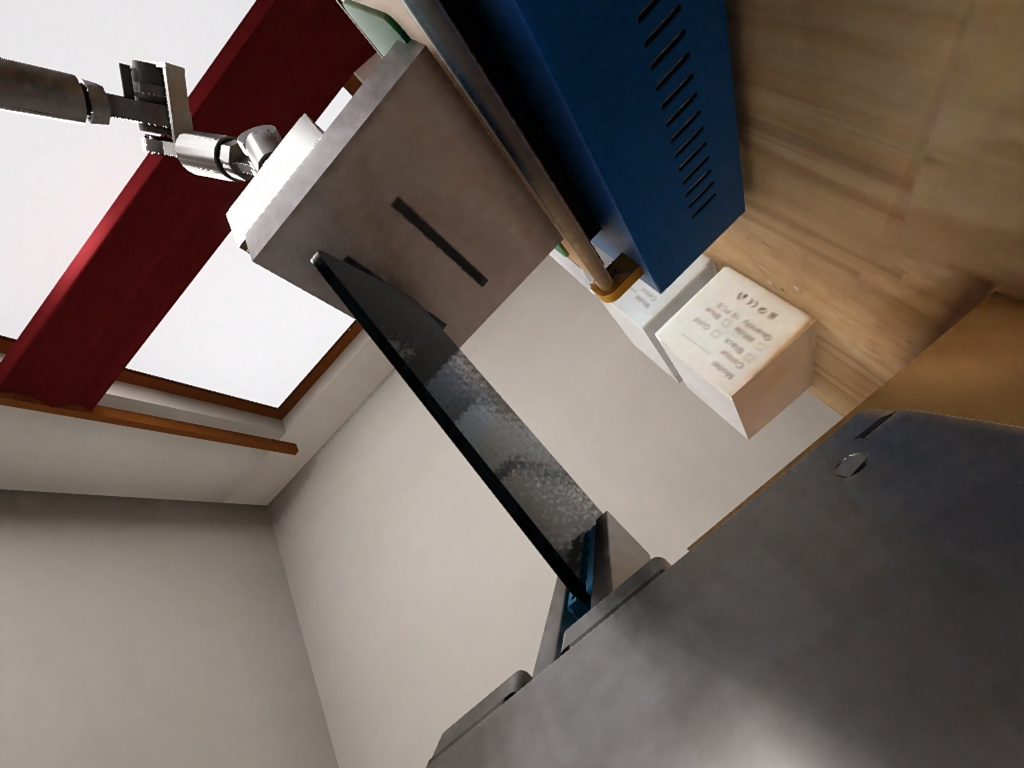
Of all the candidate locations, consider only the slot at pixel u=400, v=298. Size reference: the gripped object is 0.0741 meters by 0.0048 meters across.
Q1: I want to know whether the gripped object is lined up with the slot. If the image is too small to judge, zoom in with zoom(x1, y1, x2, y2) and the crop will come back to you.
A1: zoom(90, 40, 700, 650)
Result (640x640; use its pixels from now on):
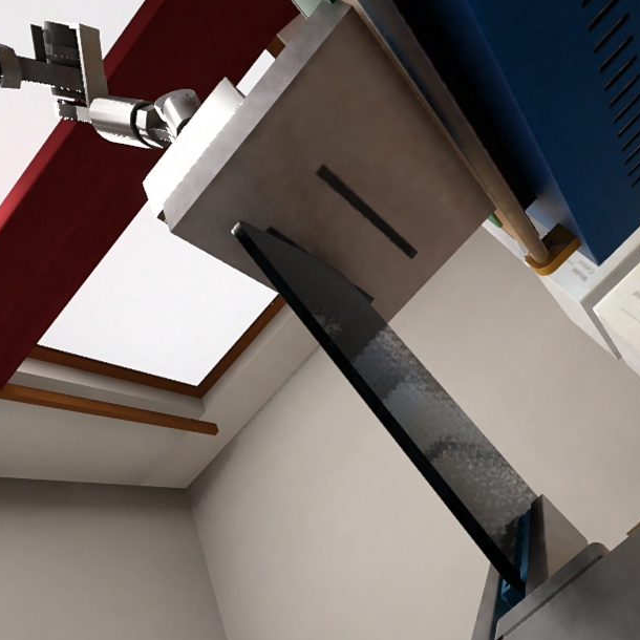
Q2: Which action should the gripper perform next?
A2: Swing the gripped object's rear end 6 degrees left and 17 degrees to the near side, pivoting on its leading end. Shift the gripped object 8.3 mm right and 27.0 mm to the far side. Then guide it straight in.
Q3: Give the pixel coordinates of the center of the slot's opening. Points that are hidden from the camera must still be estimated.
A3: [325, 270]
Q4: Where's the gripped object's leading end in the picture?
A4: [292, 251]
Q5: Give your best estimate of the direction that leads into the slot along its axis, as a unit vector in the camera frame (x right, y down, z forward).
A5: [-0.49, -0.63, 0.60]
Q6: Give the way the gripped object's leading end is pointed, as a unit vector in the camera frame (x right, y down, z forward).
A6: [-0.63, -0.71, 0.32]
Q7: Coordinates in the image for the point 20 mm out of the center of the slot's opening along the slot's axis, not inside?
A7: [339, 291]
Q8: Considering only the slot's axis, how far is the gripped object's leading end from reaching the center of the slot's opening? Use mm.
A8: 12.8 mm
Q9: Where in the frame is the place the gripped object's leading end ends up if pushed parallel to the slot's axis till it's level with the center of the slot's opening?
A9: [284, 238]
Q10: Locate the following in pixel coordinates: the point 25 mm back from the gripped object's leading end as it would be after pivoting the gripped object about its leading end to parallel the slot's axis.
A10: [310, 280]
